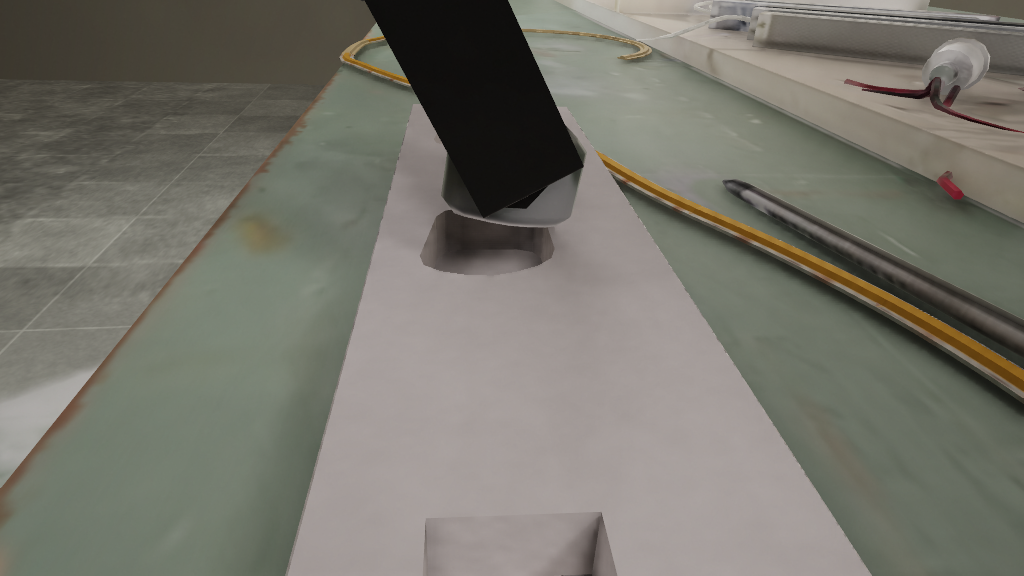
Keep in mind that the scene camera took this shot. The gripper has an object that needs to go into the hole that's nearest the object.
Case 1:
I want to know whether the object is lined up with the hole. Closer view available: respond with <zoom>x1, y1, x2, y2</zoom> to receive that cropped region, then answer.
<zoom>400, 100, 660, 360</zoom>
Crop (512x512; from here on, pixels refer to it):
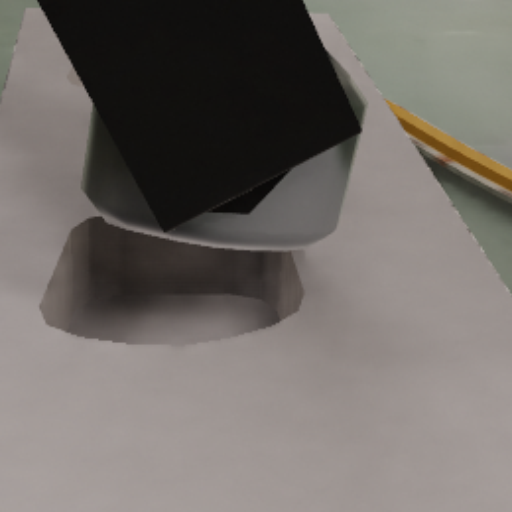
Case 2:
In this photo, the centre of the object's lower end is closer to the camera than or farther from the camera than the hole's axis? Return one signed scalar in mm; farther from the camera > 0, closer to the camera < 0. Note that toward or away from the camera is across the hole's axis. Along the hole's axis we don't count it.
-2.1
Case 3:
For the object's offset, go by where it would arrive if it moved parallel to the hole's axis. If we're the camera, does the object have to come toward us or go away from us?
away from us
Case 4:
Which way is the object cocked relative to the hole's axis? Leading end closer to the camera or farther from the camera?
Closer
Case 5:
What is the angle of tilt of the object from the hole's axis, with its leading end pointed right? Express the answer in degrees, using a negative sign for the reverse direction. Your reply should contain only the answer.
-8
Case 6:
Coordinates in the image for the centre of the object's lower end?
[205, 216]
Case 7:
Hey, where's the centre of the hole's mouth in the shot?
[171, 272]
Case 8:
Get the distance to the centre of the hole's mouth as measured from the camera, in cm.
11.1 cm
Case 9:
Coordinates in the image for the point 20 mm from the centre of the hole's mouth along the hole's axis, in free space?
[175, 51]
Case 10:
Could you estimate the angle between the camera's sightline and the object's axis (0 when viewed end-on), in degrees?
79°
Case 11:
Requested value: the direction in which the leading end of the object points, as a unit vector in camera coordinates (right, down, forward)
[-0.17, 0.93, 0.31]
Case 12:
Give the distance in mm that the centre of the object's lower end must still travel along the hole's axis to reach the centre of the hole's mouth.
6.4 mm
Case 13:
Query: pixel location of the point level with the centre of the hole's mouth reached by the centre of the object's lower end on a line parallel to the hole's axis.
[203, 282]
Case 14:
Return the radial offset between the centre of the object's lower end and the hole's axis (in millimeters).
3.6 mm
